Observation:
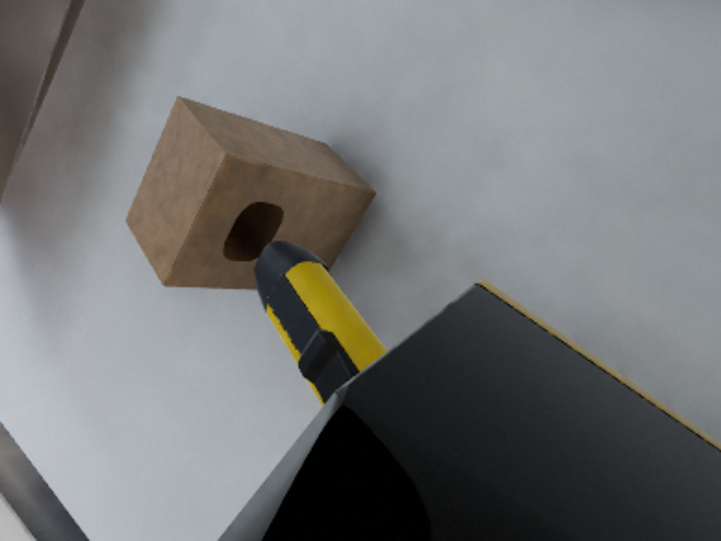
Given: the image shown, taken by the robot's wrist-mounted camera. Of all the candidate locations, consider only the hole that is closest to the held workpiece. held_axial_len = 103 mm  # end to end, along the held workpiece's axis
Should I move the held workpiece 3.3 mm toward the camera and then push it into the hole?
Not yet. That move goes the wrong way. Tilt the held workpiece's tail end 3 degrees right and 2 degrees away from the camera, pivoting on its leading end. Shift the held workpiece 3.3 mm away from the camera. Then guide it straight in.
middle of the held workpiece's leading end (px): [274, 257]
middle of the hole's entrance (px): [253, 232]
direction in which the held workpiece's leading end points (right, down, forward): [-0.53, -0.64, 0.56]
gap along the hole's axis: 11.8 mm
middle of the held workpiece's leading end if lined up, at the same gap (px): [279, 266]
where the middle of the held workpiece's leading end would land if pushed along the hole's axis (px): [248, 223]
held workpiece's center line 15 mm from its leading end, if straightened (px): [312, 307]
